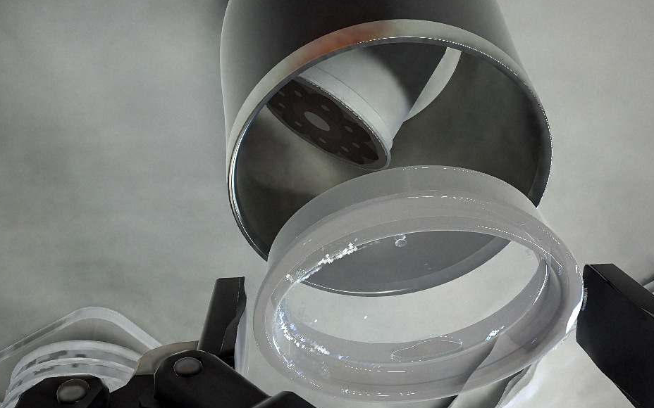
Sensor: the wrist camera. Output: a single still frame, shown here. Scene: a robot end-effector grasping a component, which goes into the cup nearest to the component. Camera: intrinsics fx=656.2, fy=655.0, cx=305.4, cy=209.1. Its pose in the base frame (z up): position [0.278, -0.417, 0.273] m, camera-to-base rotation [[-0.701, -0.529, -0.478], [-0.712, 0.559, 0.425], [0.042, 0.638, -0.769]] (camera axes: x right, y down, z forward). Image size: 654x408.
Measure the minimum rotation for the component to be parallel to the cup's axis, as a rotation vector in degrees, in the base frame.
[4, 4, 0]
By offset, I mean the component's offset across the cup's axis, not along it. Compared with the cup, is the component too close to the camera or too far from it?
Too far
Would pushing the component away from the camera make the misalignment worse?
Yes
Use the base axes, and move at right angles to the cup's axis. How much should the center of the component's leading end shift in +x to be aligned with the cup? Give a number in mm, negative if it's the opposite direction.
20
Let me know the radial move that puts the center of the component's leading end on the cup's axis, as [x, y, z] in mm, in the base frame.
[19.7, -11.7, 0.0]
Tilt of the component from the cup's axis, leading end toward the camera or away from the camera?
Toward
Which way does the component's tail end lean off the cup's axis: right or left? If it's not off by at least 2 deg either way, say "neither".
neither
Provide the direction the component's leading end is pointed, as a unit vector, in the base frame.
[0.08, -0.07, -0.99]
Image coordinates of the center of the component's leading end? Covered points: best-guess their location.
(406, 268)
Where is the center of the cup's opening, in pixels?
(389, 186)
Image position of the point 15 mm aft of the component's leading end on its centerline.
(415, 316)
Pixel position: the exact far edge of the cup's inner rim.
(412, 289)
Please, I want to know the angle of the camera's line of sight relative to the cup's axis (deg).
39
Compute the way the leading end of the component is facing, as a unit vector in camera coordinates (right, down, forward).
[-0.04, -0.71, 0.70]
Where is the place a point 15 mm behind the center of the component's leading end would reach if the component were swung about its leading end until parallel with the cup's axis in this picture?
(416, 312)
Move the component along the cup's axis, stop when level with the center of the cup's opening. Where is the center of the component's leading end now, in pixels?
(403, 252)
